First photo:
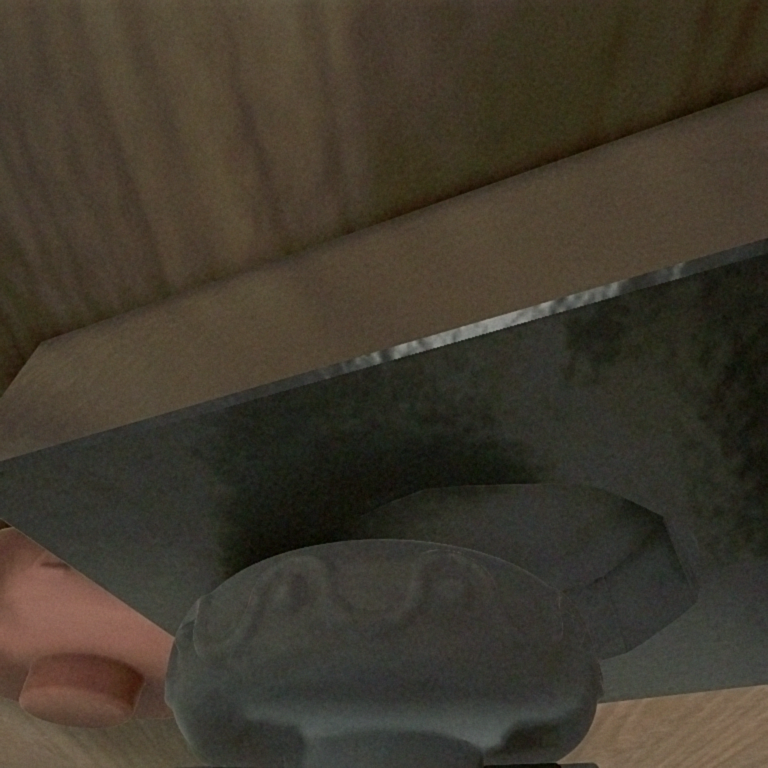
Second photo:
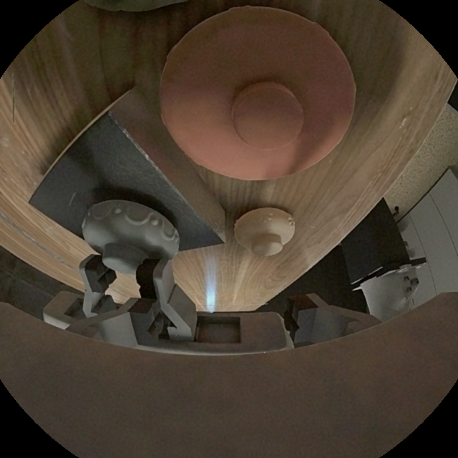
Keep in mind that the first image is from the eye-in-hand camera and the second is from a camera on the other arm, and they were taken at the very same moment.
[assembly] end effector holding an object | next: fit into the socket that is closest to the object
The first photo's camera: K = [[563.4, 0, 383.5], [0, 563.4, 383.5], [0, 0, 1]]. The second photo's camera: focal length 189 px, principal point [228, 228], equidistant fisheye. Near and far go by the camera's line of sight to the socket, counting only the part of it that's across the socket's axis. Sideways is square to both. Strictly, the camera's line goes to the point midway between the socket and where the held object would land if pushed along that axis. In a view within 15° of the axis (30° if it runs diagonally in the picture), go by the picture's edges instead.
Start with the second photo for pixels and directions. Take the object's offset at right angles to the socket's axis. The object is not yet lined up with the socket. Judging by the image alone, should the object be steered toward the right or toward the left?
Toward the left
